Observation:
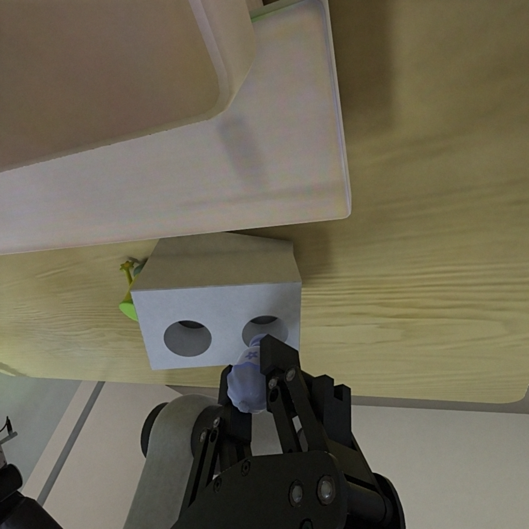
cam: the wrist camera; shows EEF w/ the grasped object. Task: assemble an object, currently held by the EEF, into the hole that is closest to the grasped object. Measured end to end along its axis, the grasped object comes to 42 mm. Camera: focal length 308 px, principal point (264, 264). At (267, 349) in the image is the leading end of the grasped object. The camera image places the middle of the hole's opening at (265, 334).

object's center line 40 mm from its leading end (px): (243, 406)
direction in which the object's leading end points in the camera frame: [0.26, -0.35, 0.90]
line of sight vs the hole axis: 41 deg
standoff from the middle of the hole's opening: 11.7 mm
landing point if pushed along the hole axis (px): (266, 334)

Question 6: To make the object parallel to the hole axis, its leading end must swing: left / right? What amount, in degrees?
left, 18 deg

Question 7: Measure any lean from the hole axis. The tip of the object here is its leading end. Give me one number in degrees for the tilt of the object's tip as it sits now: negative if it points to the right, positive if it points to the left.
-18°

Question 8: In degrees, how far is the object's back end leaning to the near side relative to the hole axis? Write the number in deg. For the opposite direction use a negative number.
8

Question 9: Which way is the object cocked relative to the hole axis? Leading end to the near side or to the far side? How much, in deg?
far side, 8 deg
